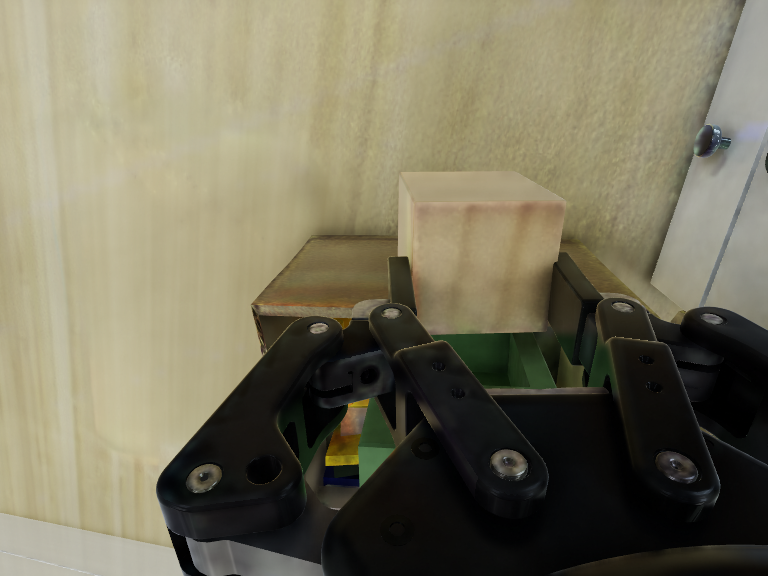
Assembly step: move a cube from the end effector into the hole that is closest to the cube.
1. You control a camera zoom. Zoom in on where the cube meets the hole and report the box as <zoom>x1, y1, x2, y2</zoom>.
<zoom>250, 90, 640, 480</zoom>
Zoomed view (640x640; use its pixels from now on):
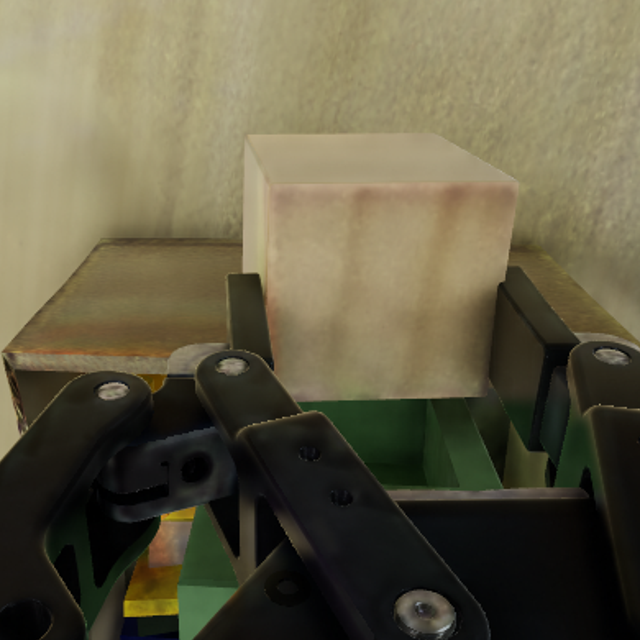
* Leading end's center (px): [350, 348]
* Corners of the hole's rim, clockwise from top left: [260, 387], [428, 392], [460, 487], [247, 479]
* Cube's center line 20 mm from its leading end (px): [356, 269]
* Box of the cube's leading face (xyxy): [241, 306, 488, 404]
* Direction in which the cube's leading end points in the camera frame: [0.00, 0.92, 0.40]
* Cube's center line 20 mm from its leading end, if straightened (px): [353, 267]
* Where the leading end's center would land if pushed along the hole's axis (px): [345, 452]
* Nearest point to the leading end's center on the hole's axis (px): [351, 332]

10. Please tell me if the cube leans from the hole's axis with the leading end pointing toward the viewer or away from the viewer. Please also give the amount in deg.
3 degrees away

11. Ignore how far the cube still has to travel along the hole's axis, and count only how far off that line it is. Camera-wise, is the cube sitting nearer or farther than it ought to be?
nearer

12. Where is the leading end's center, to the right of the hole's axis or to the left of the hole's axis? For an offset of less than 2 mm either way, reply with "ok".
ok

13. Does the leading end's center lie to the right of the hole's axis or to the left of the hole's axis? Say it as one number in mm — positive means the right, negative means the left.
0

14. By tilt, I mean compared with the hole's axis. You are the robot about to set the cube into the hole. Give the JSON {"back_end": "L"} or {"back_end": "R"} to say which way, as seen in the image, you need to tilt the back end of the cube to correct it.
{"back_end": "L"}

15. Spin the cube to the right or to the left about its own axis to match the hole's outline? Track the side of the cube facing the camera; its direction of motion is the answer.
Left

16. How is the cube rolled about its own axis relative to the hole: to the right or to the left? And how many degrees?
9 degrees right

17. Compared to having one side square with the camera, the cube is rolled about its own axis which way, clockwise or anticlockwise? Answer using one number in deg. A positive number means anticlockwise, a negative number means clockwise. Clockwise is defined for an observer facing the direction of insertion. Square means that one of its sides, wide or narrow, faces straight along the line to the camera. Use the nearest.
14
